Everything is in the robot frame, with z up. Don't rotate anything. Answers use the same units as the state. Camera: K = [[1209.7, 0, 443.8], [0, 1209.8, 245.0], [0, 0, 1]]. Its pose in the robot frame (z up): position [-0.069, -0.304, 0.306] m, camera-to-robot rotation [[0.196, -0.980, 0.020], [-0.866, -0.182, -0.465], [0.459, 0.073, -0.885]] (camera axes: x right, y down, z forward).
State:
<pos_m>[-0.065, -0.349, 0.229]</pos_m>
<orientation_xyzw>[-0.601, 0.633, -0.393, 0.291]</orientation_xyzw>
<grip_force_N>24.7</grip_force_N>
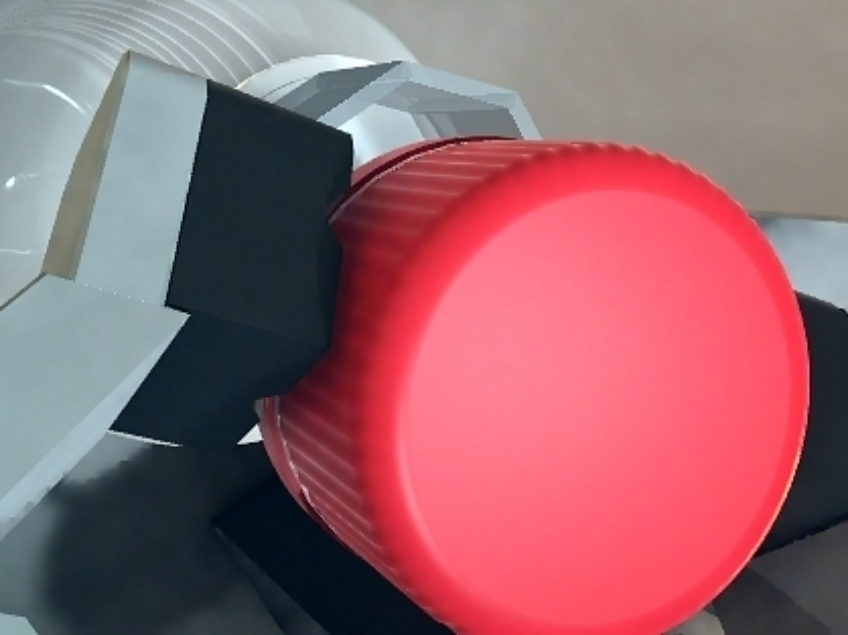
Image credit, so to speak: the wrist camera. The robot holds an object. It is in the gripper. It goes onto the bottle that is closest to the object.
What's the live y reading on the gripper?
-0.349 m

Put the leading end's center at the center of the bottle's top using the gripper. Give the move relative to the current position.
[0.008, 0.001, -0.005]
